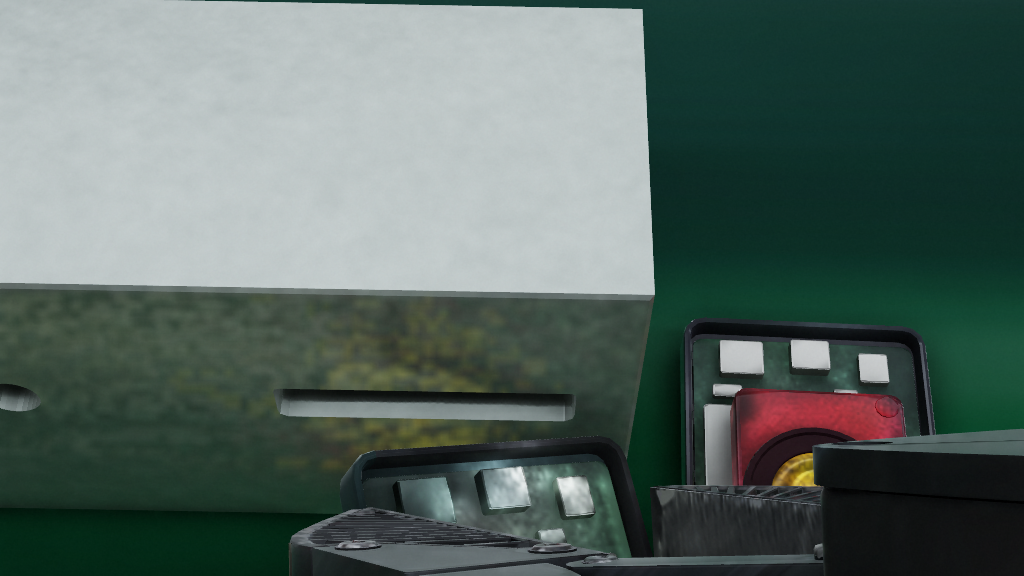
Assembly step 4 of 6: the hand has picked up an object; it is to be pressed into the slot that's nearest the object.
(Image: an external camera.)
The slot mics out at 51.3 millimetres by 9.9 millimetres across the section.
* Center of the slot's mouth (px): (425, 405)
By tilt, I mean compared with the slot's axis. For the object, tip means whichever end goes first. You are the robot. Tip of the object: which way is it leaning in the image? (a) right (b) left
b
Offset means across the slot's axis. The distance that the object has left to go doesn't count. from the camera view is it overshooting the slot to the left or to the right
to the right
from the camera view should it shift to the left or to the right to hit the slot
to the left
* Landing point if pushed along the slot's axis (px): (482, 396)
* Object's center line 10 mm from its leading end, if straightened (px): (479, 506)
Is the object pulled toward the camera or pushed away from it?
pulled
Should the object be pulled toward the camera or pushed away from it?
pushed
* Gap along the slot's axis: 10 mm
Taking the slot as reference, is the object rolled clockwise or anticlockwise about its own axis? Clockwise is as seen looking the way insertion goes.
Clockwise
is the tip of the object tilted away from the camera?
no
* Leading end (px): (481, 450)
